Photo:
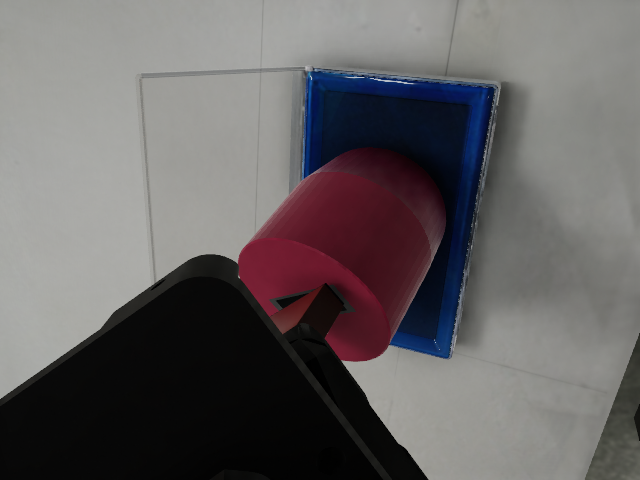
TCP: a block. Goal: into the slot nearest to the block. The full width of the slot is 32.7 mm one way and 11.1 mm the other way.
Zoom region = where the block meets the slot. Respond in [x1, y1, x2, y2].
[220, 190, 380, 350]
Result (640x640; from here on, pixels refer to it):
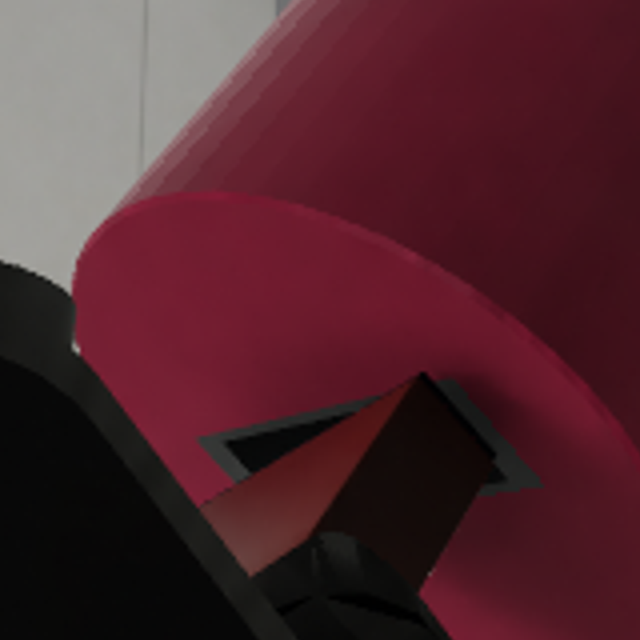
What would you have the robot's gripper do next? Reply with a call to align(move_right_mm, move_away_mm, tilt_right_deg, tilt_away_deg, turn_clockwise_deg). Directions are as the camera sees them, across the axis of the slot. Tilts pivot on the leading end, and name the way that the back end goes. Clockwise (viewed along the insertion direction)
align(0.2, 7.5, 0, 16, 7)
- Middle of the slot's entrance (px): (358, 460)
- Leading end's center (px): (342, 480)
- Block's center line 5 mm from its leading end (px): (319, 514)
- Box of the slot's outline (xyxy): [221, 393, 509, 519]
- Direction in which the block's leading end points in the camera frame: [0.38, -0.49, 0.79]
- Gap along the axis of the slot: 6.9 mm
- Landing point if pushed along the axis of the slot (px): (380, 425)
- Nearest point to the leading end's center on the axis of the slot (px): (321, 514)
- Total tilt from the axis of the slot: 16°
